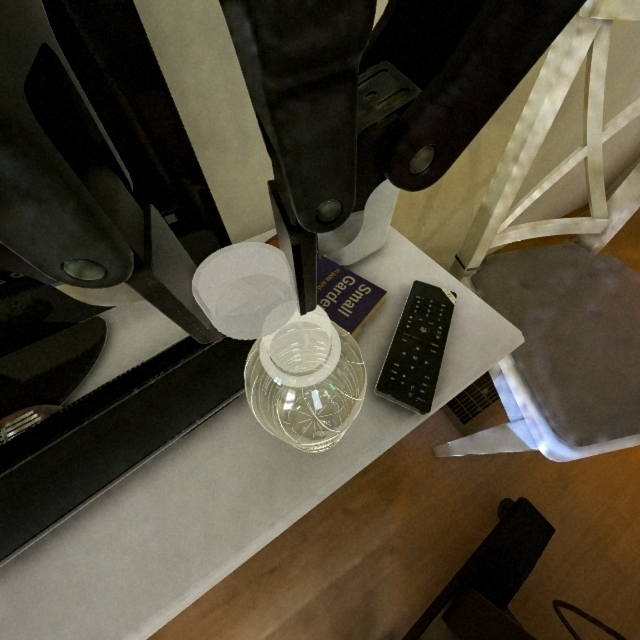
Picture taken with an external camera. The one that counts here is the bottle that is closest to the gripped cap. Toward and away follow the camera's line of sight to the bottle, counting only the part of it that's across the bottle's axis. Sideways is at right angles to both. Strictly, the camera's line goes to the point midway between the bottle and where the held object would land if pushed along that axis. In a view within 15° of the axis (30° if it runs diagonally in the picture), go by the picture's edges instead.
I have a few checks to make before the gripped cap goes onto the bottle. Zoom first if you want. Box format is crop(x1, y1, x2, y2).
crop(130, 190, 390, 450)
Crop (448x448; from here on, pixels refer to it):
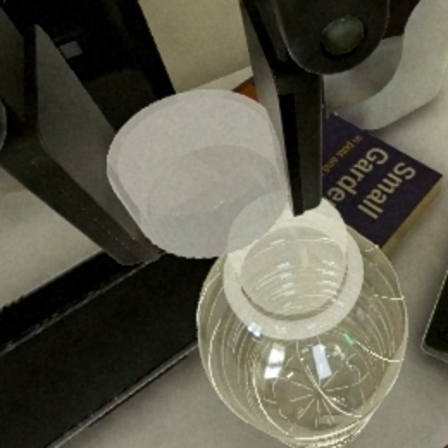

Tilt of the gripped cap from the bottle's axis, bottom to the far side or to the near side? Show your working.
Bottom at (214, 192)
10 mm back along its center line: (199, 156)
If it were straight, that would be at (199, 158)
The difference has a component of 1.8 px to the far side
At about 4.31 px/mm, that's 1.8 / 4.31 = 0.4 mm
Its rear end leans asin(0.4 / 10) = 2° that way, so its bottom points to the near side
Answer: Near side

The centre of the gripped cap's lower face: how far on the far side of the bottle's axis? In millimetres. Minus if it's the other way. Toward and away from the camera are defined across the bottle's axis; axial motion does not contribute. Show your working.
Bottom at (214, 192), bottle at (287, 238)
Gap along the axis ≈ 6.8 mm
Pushed straight on, it lands at (222, 211)
Its miss has a component of 44.6 px to the far side
Scale that way ≈ 4.14 px/mm
Offset = 44.6 / 4.14 = 10.8 mm
Answer: 10.8

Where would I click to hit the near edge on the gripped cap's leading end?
(231, 254)

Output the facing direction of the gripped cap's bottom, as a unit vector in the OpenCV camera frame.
[0.03, 0.55, 0.83]

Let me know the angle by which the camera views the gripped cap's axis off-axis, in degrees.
41
